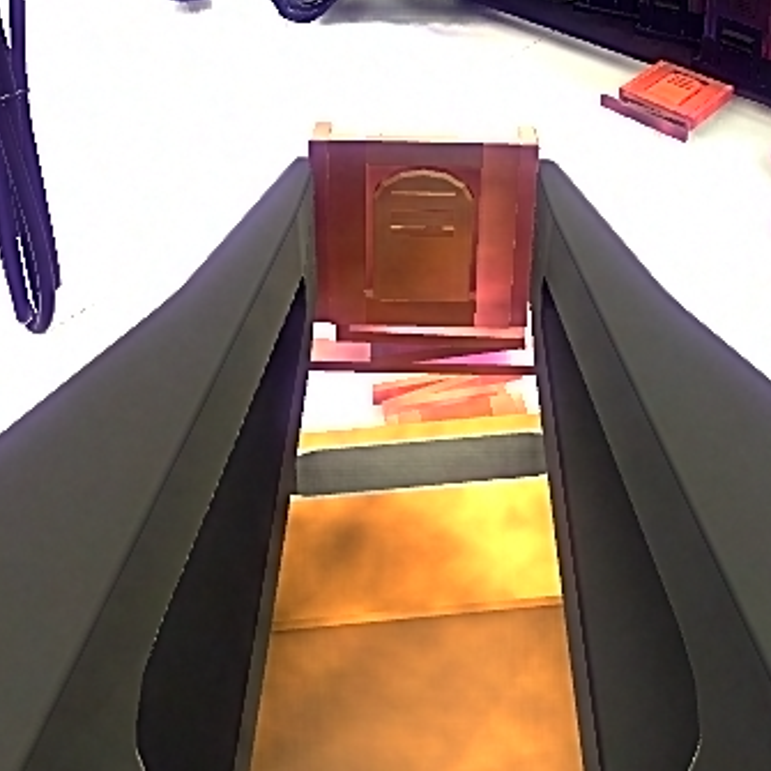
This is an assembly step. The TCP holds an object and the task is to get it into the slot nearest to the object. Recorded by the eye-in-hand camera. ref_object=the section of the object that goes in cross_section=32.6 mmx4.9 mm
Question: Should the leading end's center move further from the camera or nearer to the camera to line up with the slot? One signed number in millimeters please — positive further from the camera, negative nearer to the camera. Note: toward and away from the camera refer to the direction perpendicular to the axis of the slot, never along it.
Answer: 0.2
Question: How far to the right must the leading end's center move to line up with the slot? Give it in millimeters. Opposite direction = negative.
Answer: -0.4
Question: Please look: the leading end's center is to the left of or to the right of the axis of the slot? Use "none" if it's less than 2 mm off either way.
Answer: none
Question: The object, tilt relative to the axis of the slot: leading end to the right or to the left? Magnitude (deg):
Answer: left, 4°
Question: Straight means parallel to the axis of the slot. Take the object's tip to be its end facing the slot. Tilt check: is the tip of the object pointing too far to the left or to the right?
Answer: left
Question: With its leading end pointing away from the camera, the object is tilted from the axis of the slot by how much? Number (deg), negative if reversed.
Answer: 14
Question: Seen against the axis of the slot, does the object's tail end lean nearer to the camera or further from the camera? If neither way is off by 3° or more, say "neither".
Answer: nearer
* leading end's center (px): (419, 362)
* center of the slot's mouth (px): (422, 462)
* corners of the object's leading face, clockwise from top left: (304, 348), (534, 353), (537, 376), (299, 372)
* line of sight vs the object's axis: 45°
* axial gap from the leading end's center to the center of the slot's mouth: 14.6 mm
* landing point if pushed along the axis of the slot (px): (425, 463)
